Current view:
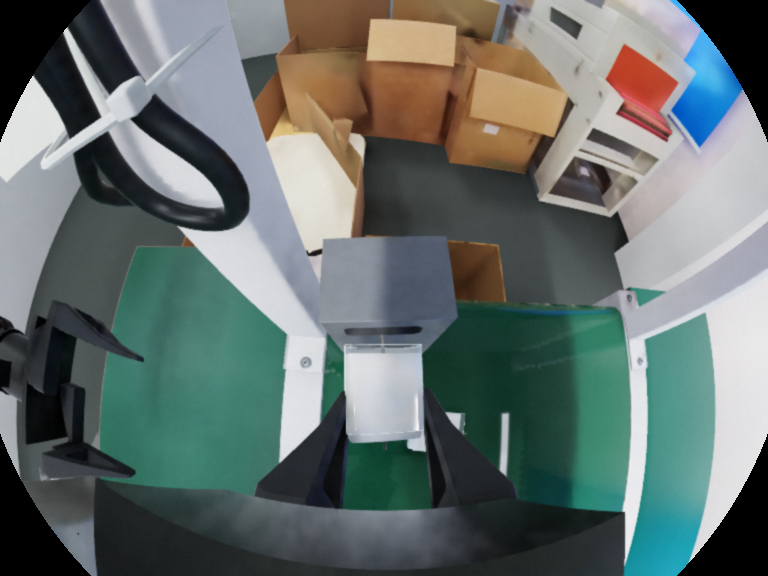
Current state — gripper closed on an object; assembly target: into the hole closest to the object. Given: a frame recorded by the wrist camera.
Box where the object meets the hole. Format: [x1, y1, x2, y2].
[320, 310, 520, 510]
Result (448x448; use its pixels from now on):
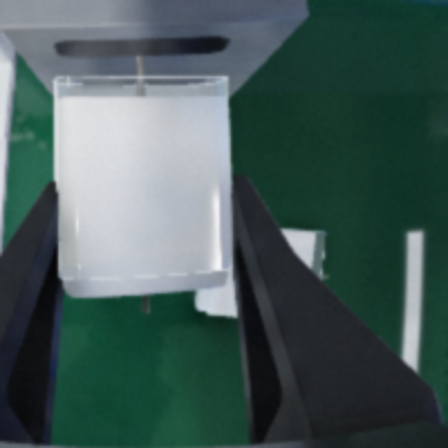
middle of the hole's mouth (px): (142, 48)
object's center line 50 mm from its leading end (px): (144, 258)
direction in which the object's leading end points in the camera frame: [-0.02, -0.95, 0.32]
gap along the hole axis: 2 mm
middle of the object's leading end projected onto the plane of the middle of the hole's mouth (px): (139, 46)
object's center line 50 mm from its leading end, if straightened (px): (147, 260)

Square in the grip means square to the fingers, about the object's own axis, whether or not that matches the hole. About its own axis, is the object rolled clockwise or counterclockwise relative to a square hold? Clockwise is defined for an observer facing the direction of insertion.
clockwise

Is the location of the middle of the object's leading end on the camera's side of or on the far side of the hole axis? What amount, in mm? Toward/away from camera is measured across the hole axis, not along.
Hard to tell from this view: somewhere between 9 mm to the camera's side and 3 mm to the far side. I'd look again from closer, or from another side.

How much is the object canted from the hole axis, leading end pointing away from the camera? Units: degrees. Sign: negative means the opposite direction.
-3

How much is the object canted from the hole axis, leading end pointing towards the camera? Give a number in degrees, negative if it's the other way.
3

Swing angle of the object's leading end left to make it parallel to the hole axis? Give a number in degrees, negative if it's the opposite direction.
1

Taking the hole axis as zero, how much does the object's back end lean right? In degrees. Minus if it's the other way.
-1

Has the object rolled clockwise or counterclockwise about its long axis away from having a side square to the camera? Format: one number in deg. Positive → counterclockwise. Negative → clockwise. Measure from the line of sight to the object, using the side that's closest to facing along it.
-13

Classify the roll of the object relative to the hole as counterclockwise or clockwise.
clockwise

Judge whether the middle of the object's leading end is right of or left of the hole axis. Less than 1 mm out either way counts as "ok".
ok
